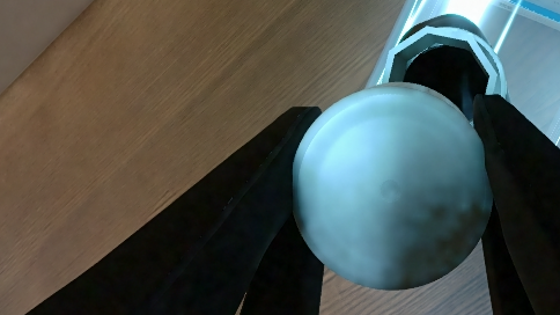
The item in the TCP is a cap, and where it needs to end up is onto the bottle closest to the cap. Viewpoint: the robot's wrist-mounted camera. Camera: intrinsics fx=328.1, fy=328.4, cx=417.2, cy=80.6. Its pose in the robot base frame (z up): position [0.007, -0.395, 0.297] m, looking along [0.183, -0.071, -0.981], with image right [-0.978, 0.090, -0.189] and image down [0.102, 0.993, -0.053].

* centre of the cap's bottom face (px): (398, 162)
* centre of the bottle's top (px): (436, 84)
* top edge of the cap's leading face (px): (398, 81)
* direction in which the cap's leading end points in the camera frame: [0.02, -0.01, 1.00]
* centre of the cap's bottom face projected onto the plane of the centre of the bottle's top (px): (406, 156)

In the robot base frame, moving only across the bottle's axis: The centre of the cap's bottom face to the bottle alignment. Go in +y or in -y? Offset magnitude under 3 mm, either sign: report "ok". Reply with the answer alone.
-y

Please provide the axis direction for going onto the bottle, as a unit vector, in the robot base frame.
[0.00, 0.00, -1.00]

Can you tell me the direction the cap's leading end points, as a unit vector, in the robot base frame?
[0.17, -0.08, -0.98]

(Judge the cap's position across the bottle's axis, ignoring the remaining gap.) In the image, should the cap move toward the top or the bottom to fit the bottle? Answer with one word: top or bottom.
top

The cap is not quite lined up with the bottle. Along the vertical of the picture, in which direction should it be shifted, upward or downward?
Upward

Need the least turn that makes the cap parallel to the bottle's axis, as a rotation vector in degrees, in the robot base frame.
[5, 10, 0]

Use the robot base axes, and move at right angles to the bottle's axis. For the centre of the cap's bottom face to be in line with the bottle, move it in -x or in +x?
-x

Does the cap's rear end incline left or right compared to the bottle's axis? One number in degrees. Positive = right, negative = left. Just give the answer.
+10

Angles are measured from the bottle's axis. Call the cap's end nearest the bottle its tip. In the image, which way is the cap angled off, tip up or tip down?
Tip up

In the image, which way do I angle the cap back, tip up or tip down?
Tip down
